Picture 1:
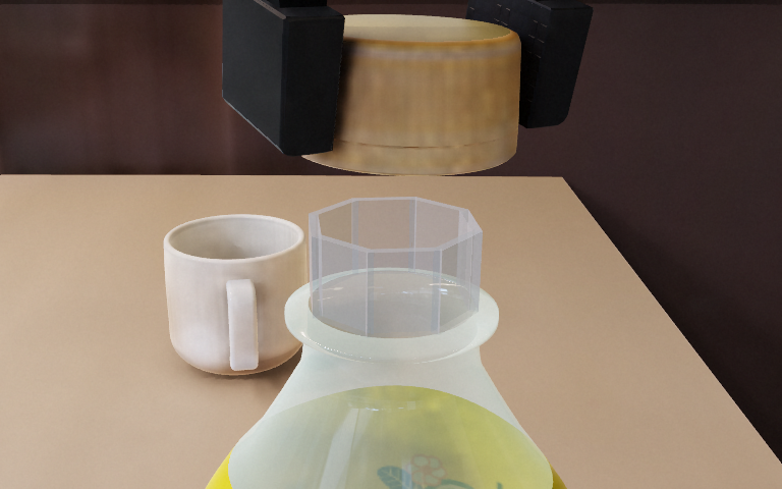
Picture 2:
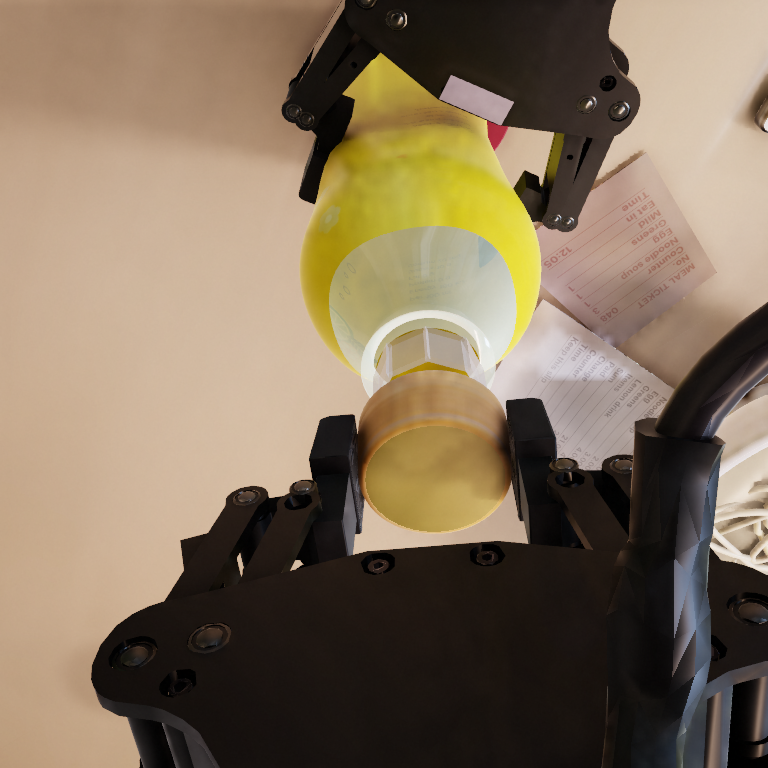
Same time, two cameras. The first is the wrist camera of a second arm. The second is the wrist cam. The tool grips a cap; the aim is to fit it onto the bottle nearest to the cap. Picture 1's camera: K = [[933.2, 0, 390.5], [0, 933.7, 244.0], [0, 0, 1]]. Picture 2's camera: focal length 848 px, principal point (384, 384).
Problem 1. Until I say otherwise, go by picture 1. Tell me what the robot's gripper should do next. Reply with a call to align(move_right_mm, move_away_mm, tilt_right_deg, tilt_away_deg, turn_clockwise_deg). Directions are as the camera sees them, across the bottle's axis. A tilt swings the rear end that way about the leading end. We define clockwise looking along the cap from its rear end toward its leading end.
align(-1.0, 1.6, -1, 0, 0)
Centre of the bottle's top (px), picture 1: (393, 221)
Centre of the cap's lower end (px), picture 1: (402, 145)
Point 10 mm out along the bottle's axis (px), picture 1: (395, 154)
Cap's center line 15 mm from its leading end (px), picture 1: (406, 36)
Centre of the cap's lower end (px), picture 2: (432, 430)
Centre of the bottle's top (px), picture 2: (430, 404)
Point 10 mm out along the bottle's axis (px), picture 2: (432, 432)
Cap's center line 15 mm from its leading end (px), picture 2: (434, 477)
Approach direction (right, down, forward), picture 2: [0.00, -0.57, 0.82]
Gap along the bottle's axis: 11.7 mm
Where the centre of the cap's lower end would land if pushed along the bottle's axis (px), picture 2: (429, 397)
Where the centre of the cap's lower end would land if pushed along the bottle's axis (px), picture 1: (400, 225)
